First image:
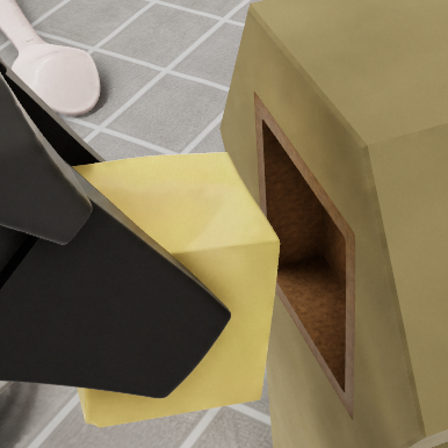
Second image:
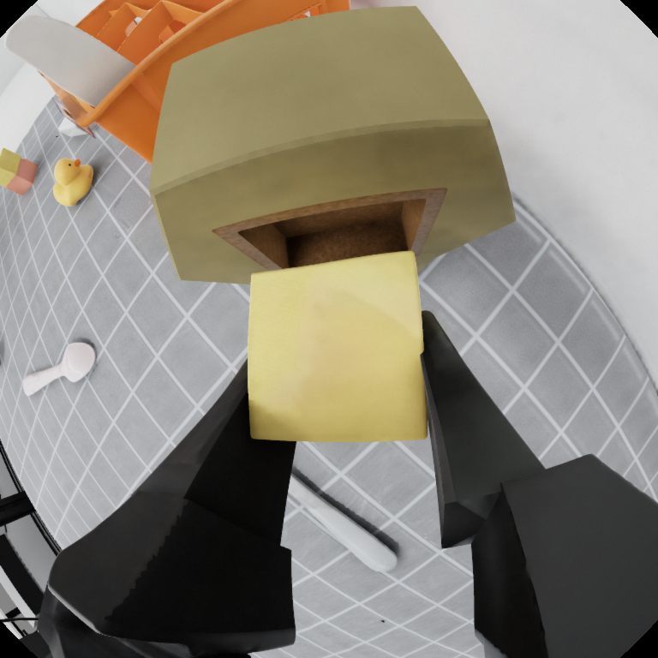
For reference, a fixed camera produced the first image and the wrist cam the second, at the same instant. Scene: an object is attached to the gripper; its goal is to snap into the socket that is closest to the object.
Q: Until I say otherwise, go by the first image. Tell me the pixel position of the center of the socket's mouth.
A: (303, 256)
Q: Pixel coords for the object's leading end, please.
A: (248, 271)
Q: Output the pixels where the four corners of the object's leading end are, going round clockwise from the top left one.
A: (228, 150), (282, 239), (269, 397), (221, 297)
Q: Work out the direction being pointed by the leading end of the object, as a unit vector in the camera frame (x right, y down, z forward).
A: [0.95, -0.11, 0.30]
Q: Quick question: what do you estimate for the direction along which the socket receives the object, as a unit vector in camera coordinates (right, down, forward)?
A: [0.92, -0.28, 0.26]
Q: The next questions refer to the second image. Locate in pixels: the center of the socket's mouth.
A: (342, 243)
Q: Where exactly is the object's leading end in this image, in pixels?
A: (347, 286)
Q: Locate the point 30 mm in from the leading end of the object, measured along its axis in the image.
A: (353, 410)
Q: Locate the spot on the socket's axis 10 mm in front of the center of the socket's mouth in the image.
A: (348, 280)
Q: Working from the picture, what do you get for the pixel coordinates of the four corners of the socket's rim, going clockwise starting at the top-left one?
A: (235, 232), (431, 195), (408, 254), (289, 274)
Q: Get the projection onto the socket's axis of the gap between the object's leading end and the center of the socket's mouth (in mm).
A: 11 mm
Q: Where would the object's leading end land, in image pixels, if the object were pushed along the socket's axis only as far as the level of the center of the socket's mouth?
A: (340, 243)
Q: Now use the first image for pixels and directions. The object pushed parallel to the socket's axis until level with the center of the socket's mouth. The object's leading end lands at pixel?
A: (302, 255)
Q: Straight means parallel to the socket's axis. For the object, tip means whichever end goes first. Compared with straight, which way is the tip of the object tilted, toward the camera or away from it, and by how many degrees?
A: Away from the camera, 2.3°
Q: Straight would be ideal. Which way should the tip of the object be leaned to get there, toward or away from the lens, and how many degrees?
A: Toward the lens, 2.3°
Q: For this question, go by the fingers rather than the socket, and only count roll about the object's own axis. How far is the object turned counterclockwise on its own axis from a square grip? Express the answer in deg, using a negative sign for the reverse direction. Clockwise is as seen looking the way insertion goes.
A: 0.1
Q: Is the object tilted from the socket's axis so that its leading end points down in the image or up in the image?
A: Down
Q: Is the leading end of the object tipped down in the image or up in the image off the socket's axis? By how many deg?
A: Down, 9.9°
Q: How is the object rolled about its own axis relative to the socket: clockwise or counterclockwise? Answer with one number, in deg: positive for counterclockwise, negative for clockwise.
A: 7.2
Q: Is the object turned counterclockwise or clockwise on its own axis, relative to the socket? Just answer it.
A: Counterclockwise
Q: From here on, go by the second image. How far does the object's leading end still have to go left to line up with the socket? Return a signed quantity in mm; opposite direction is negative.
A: 0
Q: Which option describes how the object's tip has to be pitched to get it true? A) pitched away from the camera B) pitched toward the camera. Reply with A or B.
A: B
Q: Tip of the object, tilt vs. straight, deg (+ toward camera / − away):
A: -8.5°
